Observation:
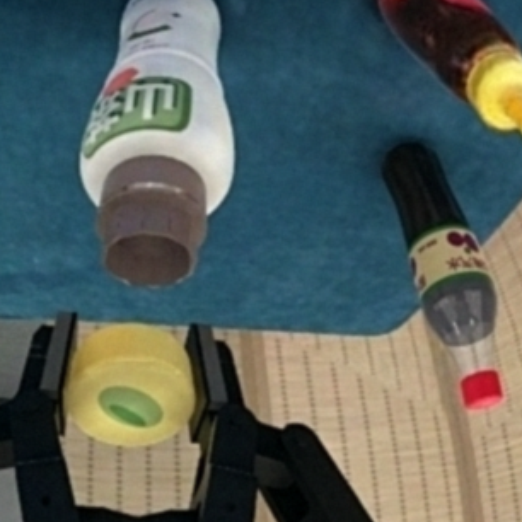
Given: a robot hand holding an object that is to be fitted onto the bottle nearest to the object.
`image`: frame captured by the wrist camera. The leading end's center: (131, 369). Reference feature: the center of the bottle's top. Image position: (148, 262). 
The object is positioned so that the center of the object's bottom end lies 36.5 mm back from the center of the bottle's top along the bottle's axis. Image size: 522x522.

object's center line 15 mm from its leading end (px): (131, 401)
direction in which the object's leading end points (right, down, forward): [-0.10, -0.61, 0.78]
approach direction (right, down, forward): [0.01, -0.90, 0.43]
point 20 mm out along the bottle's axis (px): (144, 311)
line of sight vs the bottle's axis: 54°
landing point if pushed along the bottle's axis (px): (137, 278)

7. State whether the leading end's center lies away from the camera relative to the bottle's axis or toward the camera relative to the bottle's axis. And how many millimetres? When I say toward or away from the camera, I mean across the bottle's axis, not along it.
away, 11.5 mm

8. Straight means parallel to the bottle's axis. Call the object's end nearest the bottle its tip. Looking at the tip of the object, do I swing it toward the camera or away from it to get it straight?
Toward

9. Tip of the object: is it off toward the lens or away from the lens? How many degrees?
Away from the lens, 27°

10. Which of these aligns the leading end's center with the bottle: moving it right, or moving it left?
right

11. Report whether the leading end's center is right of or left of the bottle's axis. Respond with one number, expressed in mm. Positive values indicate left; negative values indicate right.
3.3
